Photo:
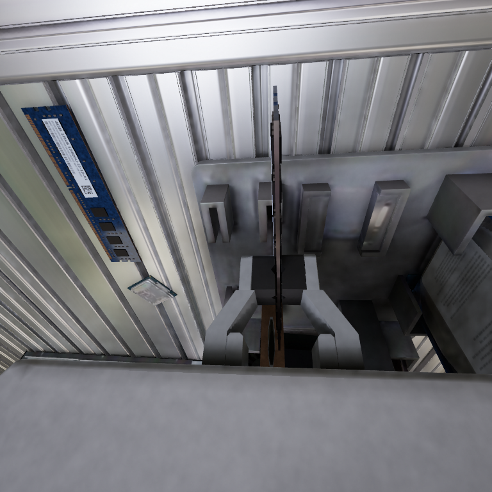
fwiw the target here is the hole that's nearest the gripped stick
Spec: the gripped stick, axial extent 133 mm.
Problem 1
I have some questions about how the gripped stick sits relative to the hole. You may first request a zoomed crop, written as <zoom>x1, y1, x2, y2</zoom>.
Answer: <zoom>160, 150, 430, 420</zoom>
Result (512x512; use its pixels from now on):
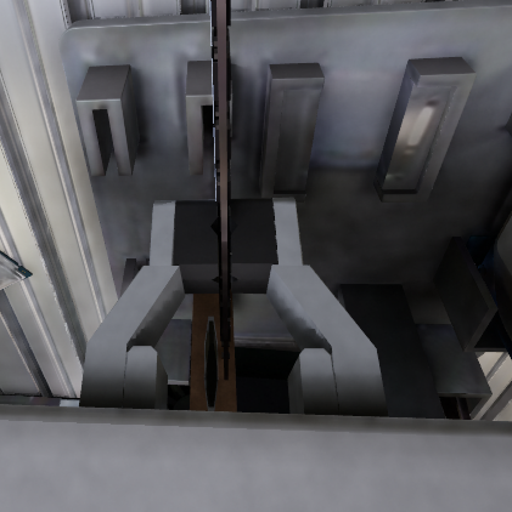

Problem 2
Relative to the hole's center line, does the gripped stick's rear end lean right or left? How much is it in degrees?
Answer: 1 deg left

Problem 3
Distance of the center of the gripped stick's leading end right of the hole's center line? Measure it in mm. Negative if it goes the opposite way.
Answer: 5

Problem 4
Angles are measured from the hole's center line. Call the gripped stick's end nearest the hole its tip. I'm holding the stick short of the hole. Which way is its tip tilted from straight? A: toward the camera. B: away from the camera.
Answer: B

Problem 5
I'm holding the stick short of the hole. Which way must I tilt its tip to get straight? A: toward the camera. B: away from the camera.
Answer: A

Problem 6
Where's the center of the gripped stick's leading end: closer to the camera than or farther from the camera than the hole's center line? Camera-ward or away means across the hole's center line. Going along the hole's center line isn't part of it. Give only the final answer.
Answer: Farther

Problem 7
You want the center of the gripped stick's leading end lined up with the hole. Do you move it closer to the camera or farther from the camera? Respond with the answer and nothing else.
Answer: Closer

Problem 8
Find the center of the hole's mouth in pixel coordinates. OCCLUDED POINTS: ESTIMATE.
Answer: x=211, y=361

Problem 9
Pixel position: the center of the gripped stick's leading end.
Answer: x=225, y=336

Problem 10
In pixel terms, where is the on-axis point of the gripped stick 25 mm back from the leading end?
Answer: x=224, y=296

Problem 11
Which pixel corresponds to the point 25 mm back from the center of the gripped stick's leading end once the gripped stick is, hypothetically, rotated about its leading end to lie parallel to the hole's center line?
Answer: x=225, y=292

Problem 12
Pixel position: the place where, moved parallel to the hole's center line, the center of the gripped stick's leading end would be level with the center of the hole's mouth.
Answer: x=225, y=343
